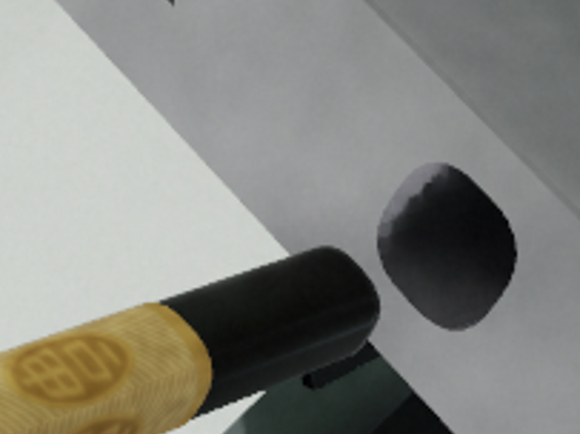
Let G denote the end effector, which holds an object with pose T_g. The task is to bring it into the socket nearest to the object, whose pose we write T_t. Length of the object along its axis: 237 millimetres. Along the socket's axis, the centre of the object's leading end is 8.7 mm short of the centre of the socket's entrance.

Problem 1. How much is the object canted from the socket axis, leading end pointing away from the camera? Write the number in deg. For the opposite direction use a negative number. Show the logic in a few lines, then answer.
Leading end at [340, 299]
20 mm back along its center line: [132, 376]
If it were straight, that would be at [128, 372]
The difference has a component of 2.1 px towards the camera
At about 12.17 px/mm, that's 2.1 / 12.17 = 0.2 mm
Its tail end leans asin(0.2 / 20) = 1° that way, so its leading end points away from the camera
Final answer: +1
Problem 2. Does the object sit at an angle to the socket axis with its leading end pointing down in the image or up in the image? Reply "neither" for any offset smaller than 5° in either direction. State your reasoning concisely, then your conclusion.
Leading end at [340, 299]
20 mm back along its center line: [132, 376]
If it were straight, that would be at [128, 372]
The difference has a component of 4.9 px down in the image
At about 17.26 px/mm, that's 4.9 / 17.26 = 0.3 mm
Its tail end leans asin(0.3 / 20) = 1° that way, so its leading end points up in the image
Final answer: neither
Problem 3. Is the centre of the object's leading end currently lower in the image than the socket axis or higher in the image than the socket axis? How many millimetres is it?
lower, 1.0 mm
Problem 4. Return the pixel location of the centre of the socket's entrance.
[445, 246]
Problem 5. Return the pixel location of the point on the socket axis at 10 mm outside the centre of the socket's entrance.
[352, 278]
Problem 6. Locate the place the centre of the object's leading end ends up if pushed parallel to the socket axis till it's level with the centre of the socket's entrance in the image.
[420, 271]
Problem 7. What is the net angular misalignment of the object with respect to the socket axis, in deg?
1°
